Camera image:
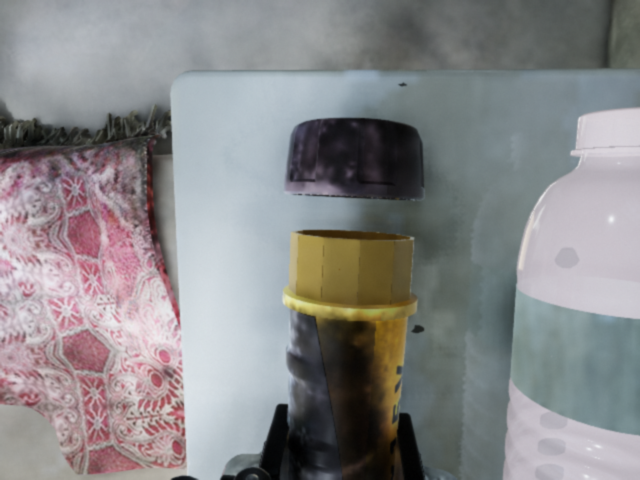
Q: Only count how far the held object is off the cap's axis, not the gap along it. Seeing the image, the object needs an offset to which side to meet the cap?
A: The left

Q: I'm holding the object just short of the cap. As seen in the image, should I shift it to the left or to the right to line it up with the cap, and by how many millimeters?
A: To the left, 1 mm
